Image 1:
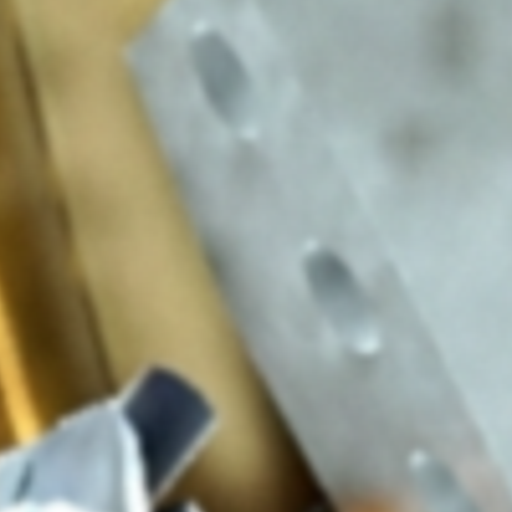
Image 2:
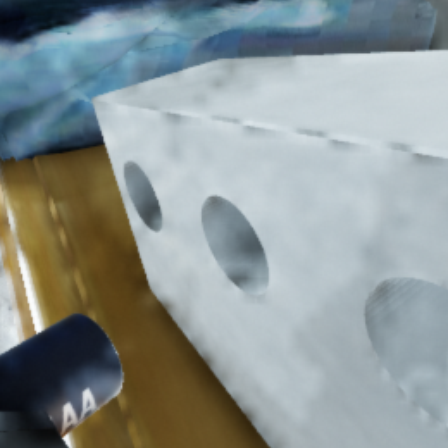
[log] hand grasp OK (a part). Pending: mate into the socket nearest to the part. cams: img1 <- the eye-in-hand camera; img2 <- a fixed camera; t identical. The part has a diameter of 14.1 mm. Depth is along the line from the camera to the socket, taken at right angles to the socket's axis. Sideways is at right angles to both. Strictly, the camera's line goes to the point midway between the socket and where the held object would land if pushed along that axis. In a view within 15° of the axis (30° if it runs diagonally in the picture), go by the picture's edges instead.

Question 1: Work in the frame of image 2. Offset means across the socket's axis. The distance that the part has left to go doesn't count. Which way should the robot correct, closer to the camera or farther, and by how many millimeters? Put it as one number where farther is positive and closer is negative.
-1.8 mm
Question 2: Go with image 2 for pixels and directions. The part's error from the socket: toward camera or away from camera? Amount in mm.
Away from camera, 1.8 mm.
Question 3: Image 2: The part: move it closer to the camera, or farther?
Closer
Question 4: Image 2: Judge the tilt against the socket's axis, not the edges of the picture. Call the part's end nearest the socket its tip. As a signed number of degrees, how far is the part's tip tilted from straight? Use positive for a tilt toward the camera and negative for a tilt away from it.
-21°
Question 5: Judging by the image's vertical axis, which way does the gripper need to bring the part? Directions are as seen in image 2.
Up
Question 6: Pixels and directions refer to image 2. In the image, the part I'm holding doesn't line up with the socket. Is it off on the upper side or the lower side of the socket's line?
lower
